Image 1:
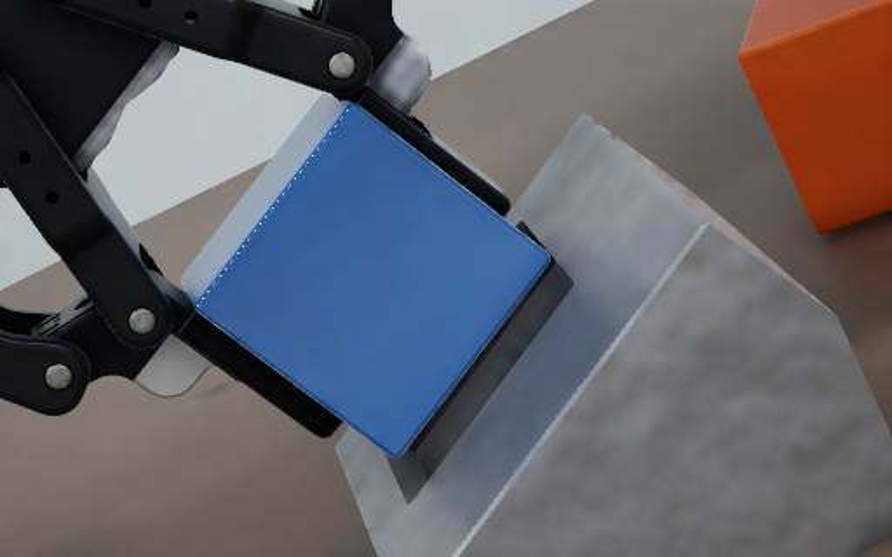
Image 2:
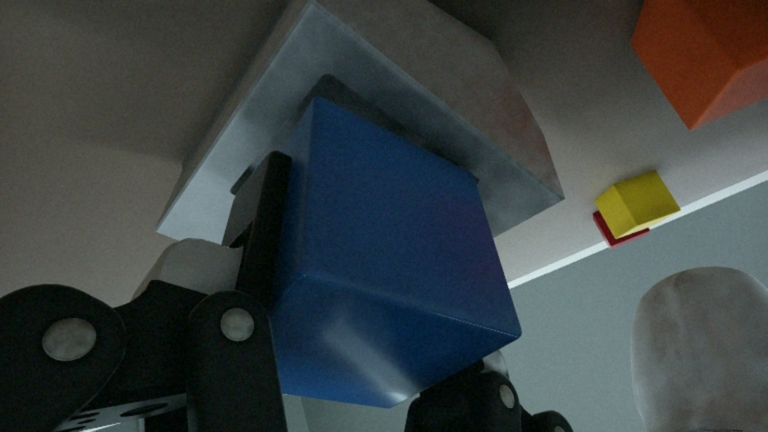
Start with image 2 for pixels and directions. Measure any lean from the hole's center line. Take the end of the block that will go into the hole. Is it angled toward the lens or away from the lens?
Away from the lens

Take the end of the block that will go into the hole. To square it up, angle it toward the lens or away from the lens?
Toward the lens

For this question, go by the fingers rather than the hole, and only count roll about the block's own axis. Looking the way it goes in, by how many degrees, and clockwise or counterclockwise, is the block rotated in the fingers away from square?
It's rotated 6° counterclockwise away from square.

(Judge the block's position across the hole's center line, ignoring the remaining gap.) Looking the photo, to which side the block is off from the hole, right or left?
Right

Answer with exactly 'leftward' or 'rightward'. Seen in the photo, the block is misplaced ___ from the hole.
rightward

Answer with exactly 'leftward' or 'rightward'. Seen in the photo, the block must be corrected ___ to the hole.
leftward

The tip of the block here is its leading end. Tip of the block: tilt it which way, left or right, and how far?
5° to the right

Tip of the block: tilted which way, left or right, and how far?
5° to the left

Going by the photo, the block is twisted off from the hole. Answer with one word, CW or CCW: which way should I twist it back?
CW

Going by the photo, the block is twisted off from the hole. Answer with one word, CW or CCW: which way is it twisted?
CCW
